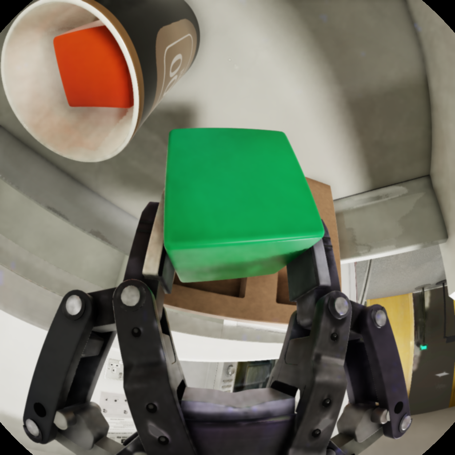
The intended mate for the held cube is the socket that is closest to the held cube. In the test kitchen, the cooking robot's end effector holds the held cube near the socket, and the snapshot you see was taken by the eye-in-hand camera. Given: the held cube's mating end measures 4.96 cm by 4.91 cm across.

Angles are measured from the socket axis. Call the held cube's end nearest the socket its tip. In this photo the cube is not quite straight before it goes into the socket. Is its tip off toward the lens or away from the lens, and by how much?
Away from the lens, 3°

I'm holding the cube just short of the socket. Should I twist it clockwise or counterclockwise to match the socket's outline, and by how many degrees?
Clockwise, 16 degrees.

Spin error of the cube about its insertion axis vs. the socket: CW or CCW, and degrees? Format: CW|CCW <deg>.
CCW 16

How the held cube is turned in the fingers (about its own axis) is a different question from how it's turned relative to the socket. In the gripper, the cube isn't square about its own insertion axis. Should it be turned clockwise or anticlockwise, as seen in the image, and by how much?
clockwise, 10°

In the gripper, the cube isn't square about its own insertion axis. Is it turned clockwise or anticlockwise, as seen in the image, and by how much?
anticlockwise, 10°

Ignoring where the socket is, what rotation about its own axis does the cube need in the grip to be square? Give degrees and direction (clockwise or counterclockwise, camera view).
10° clockwise

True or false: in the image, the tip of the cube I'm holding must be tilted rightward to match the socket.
False
